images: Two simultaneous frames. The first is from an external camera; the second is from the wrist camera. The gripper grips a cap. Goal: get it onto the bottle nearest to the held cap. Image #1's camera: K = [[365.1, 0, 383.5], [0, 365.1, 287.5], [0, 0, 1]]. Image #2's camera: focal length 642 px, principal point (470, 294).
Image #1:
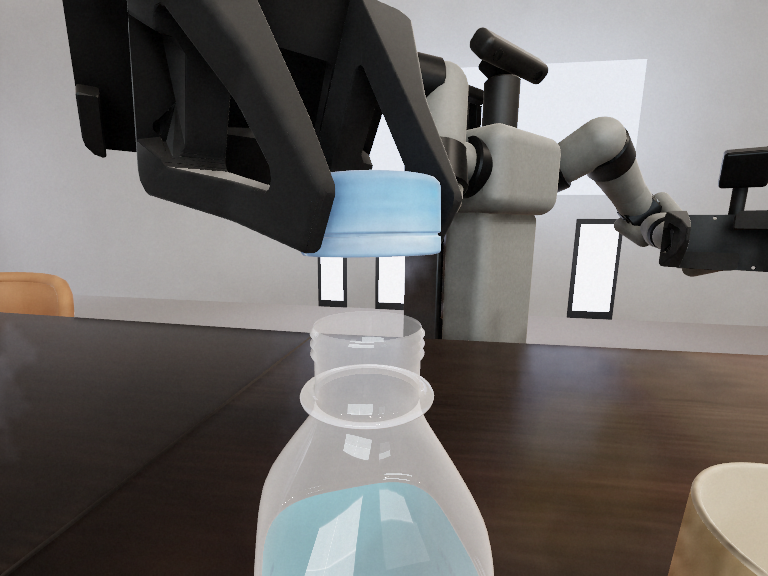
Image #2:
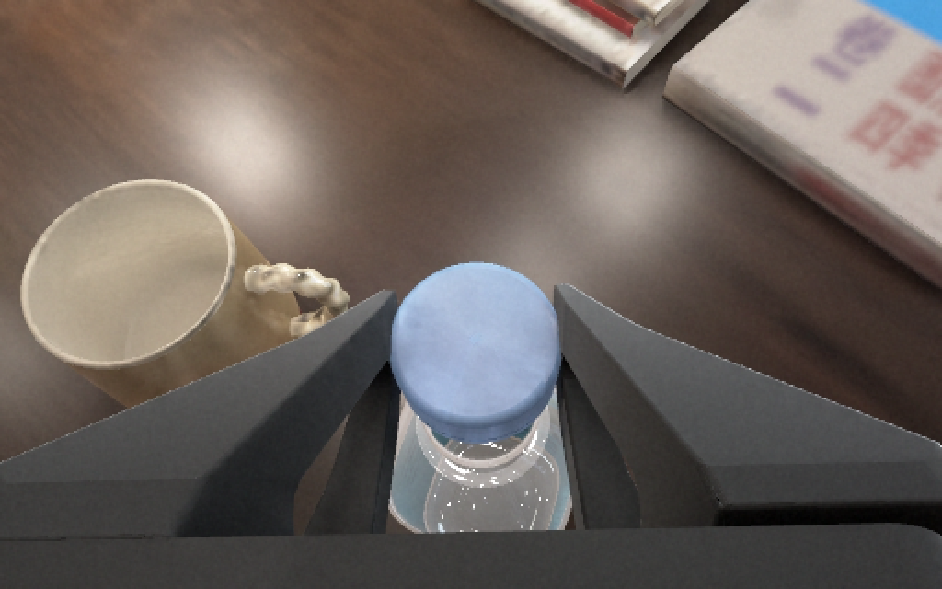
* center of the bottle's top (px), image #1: (367, 326)
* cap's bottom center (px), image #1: (371, 253)
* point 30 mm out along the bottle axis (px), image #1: (368, 195)
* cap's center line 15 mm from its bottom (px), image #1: (369, 184)
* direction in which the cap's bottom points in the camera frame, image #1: [0.02, 0.99, 0.14]
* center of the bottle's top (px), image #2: (479, 399)
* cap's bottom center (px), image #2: (478, 364)
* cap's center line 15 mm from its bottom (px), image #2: (475, 340)
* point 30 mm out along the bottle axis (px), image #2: (473, 351)
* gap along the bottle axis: 17.3 mm
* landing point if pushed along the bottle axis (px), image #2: (481, 390)
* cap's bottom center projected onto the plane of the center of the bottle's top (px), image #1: (371, 328)

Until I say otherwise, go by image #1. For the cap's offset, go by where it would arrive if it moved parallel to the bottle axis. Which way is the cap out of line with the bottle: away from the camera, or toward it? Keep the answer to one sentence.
It is out of line toward the camera.

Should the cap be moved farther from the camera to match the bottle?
Yes

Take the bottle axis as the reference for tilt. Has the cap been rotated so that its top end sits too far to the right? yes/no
no

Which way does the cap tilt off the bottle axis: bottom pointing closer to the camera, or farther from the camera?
closer

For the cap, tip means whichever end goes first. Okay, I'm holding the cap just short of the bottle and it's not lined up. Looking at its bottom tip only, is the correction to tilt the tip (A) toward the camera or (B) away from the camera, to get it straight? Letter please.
B

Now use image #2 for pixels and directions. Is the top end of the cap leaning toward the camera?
Yes
